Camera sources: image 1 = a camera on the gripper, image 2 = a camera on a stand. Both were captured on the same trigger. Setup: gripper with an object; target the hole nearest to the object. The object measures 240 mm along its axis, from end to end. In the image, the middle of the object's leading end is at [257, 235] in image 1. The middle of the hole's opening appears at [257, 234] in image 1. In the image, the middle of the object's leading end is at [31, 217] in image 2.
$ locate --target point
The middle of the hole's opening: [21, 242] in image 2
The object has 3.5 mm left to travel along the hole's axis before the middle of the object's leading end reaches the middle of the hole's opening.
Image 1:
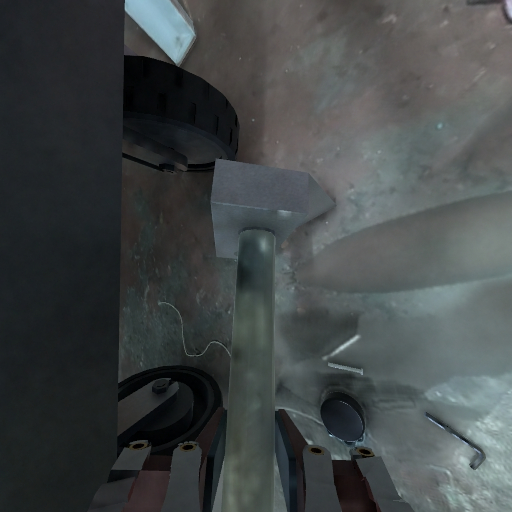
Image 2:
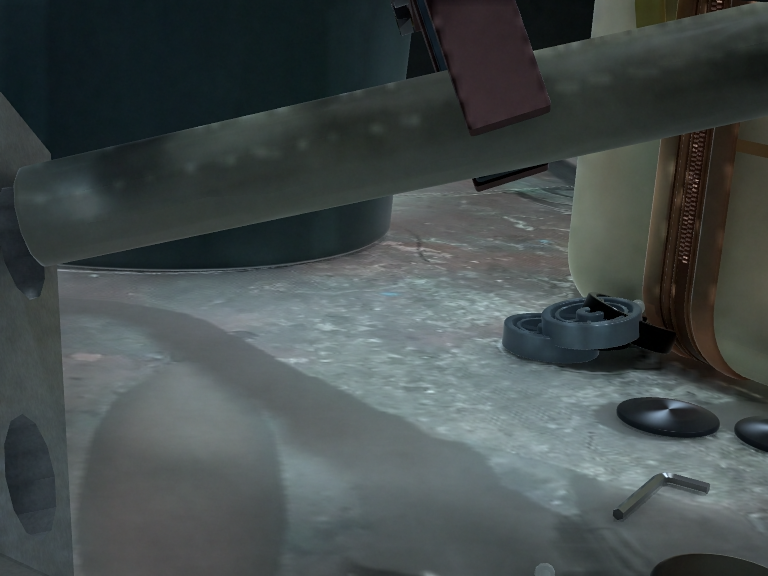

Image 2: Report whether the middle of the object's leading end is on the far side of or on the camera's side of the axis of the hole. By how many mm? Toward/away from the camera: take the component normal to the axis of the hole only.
Far side, 2.5 mm
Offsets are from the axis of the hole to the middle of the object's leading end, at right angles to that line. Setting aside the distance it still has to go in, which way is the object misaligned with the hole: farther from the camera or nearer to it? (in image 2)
Farther
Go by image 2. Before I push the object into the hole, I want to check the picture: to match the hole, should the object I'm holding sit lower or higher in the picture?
lower
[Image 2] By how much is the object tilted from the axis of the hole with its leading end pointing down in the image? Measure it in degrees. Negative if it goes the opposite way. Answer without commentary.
0.0
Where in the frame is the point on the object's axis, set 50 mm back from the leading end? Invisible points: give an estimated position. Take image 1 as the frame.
[253, 302]
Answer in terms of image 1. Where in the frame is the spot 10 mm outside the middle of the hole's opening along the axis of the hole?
[256, 246]
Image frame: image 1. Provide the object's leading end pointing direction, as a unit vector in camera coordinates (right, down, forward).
[0.06, -0.96, 0.26]
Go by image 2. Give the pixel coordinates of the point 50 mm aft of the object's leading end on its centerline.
[211, 178]
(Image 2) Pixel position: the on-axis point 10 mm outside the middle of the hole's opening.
[57, 235]
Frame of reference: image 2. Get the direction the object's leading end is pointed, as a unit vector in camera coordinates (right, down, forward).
[-0.98, 0.21, 0.08]
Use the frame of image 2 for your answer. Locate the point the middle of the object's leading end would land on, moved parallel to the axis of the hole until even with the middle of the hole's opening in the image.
[19, 220]
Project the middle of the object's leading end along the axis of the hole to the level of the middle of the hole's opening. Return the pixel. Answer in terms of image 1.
[257, 231]
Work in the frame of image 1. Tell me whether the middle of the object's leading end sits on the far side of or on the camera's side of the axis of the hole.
Camera's side
